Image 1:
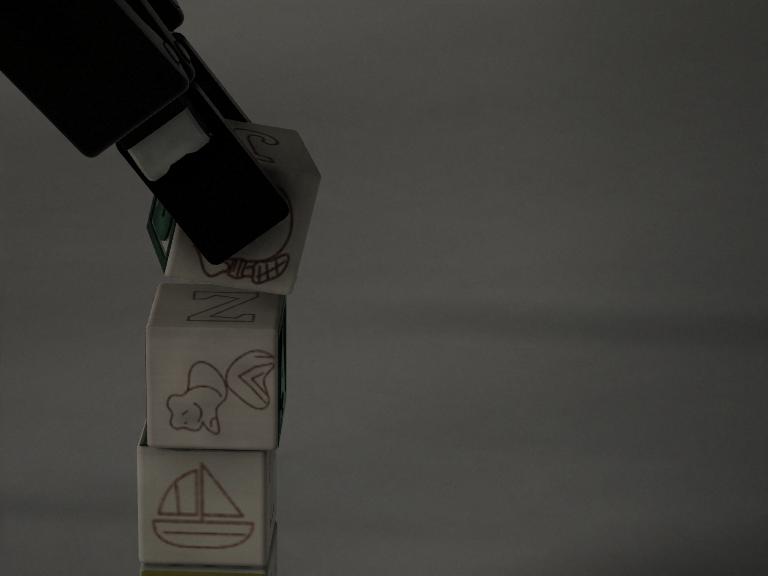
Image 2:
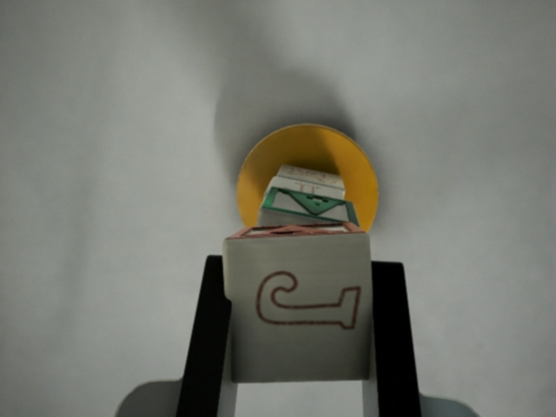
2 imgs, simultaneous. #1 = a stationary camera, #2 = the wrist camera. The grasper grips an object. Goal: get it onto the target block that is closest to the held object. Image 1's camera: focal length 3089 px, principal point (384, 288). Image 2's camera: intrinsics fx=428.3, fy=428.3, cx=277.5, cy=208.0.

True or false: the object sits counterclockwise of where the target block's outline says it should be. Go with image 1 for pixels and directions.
True.
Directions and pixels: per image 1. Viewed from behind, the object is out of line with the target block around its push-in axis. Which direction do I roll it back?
Clockwise
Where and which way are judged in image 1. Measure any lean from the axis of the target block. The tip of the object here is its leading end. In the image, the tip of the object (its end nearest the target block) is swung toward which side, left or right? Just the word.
left
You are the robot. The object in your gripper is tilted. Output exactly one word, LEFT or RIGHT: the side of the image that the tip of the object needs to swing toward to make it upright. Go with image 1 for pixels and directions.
RIGHT
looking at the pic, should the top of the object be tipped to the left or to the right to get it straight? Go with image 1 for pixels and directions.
left
